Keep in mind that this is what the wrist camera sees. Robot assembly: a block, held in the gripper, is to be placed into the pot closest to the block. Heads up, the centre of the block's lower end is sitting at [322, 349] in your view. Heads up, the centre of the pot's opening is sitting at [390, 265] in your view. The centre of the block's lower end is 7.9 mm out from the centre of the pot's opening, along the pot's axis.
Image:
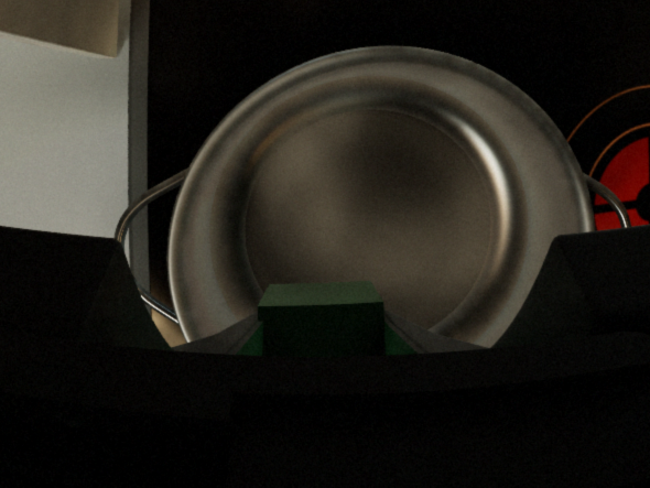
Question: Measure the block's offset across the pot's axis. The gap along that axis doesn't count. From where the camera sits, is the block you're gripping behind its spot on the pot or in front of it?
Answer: Behind
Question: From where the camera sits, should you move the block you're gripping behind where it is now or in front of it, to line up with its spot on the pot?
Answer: In front
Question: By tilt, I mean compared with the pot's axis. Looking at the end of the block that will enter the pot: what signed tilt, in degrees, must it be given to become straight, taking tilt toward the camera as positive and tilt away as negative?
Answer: 8°
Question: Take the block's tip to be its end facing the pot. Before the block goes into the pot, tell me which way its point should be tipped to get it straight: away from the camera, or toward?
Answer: Toward
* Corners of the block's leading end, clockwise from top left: [269, 283], [370, 280], [375, 410], [275, 414]
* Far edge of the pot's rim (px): [441, 437]
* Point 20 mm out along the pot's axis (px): [401, 283]
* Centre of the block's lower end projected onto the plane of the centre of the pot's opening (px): [321, 339]
